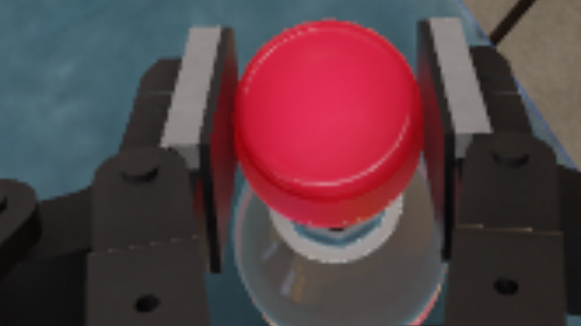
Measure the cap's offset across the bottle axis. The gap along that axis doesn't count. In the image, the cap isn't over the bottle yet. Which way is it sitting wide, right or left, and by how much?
Right, 1.4 mm
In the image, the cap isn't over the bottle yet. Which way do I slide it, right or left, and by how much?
Left, 1.4 mm
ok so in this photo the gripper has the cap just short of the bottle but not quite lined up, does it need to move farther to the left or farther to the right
farther to the left
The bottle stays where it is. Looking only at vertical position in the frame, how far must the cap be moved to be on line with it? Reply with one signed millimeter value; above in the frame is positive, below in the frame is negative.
+3.5 mm
